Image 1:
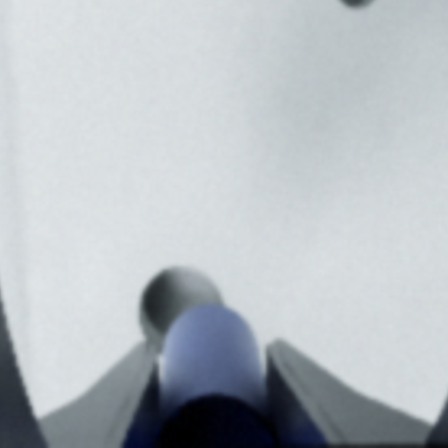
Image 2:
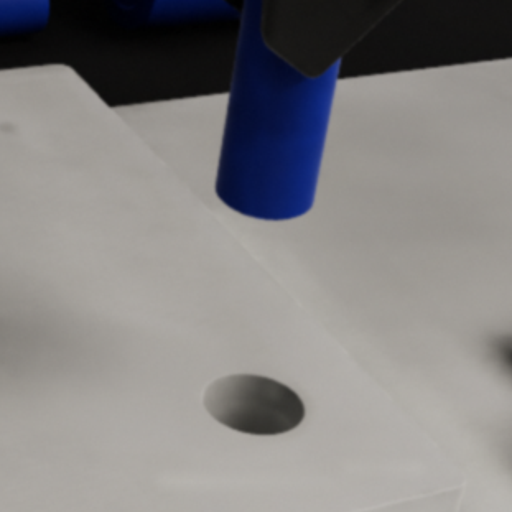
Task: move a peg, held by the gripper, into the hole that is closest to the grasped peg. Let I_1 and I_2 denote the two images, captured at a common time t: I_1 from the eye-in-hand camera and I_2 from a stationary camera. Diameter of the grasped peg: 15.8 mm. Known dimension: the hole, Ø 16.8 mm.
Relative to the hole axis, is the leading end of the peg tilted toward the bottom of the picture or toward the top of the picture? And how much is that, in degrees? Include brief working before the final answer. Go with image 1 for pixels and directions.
Leading end at (211, 356)
30 mm back along its center line: (215, 417)
If it were straight, that would be at (216, 423)
The difference has a component of 6.0 px toward the top of the picture
At about 8.33 px/mm, that's 6.0 / 8.33 = 0.7 mm
Its back end leans asin(0.7 / 30) = 1° that way, so its leading end points toward the bottom of the picture
Final answer: 1° down

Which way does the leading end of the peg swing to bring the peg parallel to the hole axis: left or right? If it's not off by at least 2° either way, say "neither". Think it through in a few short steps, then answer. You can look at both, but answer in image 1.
Leading end at (211, 356)
30 mm back along its center line: (215, 417)
If it were straight, that would be at (216, 423)
The difference has a component of 1.2 px left
At about 7.35 px/mm, that's 1.2 / 7.35 = 0.2 mm
Its back end leans asin(0.2 / 30) = 0° that way
Final answer: neither

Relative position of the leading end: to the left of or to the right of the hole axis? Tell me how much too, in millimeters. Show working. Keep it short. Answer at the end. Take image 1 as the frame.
Leading end at (211, 356), hole at (182, 313)
Gap along the axis ≈ 37.4 mm
Pushed straight in, it lands at (207, 299)
Its miss has a component of 25.7 px right
Scale that way ≈ 5.04 px/mm
Offset = 25.7 / 5.04 = 5.1 mm
Final answer: 5.1 mm right

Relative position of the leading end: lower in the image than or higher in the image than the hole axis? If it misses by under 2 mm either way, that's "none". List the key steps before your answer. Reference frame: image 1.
Leading end at (211, 356), hole at (182, 313)
Gap along the axis ≈ 37.4 mm
Pushed straight in, it lands at (207, 299)
Its miss has a component of 14.7 px toward the top of the picture
Scale that way ≈ 5.57 px/mm
Offset = 14.7 / 5.57 = 2.6 mm
Final answer: Higher
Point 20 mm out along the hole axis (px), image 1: (181, 342)
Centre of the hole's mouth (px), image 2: (253, 403)
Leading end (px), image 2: (264, 195)
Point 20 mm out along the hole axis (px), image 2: (273, 303)
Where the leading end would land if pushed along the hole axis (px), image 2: (226, 387)
